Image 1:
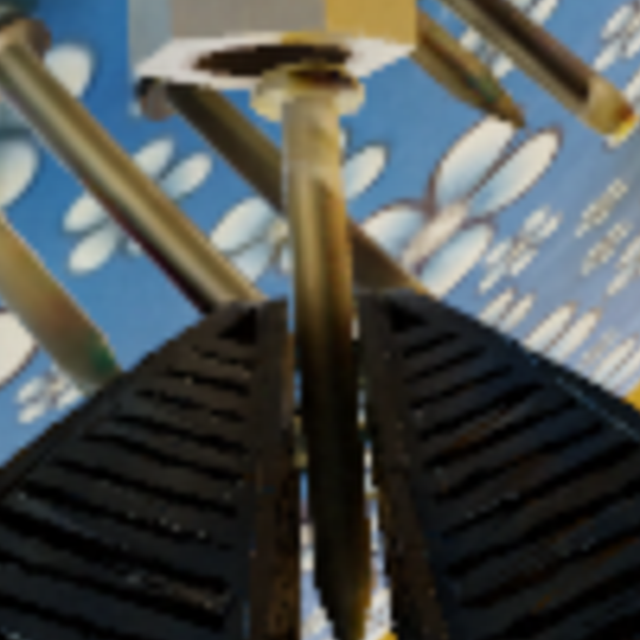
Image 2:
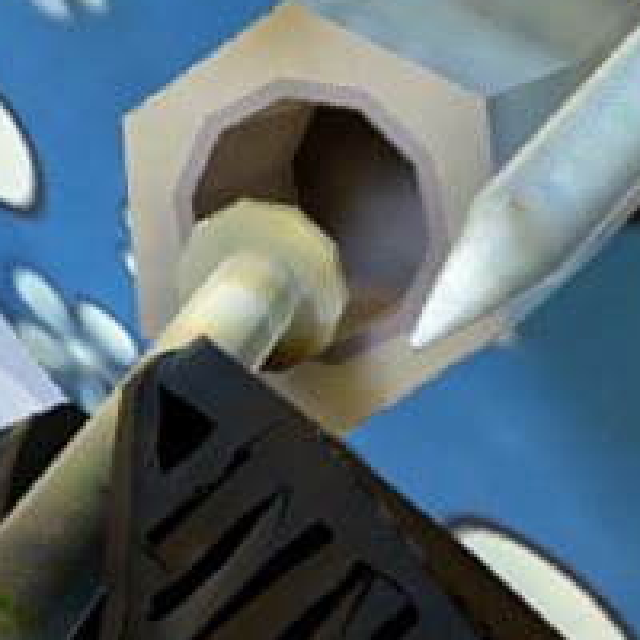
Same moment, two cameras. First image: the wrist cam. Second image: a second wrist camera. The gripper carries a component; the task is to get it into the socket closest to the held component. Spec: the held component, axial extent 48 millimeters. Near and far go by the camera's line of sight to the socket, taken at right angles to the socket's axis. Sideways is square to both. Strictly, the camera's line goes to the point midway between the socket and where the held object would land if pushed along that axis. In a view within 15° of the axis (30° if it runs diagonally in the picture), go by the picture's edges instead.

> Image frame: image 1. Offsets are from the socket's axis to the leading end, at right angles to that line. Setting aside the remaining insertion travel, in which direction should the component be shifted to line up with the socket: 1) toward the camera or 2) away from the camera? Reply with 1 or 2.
2
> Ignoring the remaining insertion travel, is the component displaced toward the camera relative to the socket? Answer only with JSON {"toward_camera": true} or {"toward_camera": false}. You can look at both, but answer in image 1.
{"toward_camera": true}
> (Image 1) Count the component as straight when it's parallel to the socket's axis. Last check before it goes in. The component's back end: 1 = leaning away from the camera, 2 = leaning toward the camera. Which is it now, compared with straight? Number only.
2
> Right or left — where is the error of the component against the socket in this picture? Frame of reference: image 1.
Right
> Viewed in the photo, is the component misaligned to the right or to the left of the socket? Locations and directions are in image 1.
Right
